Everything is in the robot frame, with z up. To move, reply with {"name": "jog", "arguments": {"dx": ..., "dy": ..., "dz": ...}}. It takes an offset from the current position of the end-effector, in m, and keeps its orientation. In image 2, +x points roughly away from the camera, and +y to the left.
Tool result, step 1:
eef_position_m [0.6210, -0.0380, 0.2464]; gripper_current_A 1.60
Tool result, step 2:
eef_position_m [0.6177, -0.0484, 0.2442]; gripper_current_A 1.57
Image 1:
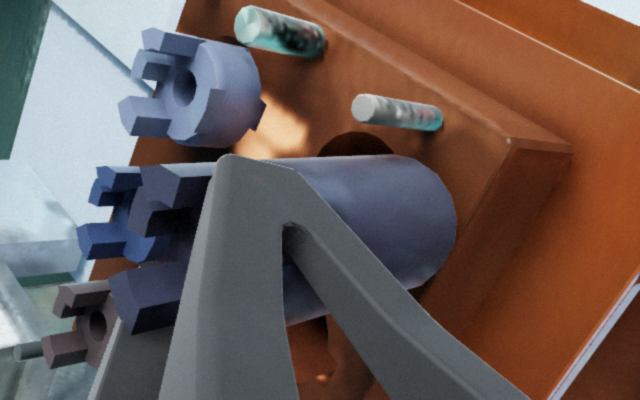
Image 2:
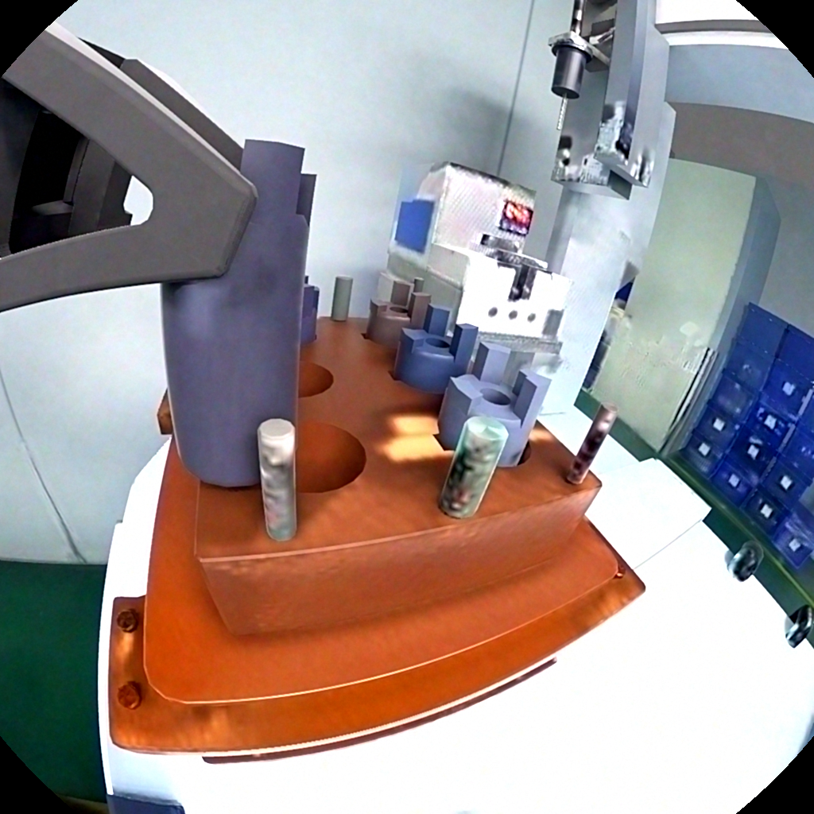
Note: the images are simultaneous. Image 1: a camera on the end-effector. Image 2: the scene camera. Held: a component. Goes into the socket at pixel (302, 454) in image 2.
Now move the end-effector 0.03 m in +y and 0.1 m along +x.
{"name": "jog", "arguments": {"dx": 0.1000, "dy": 0.0300, "dz": 0.0000}}

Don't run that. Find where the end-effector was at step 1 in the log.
[0.6210, -0.0380, 0.2464]
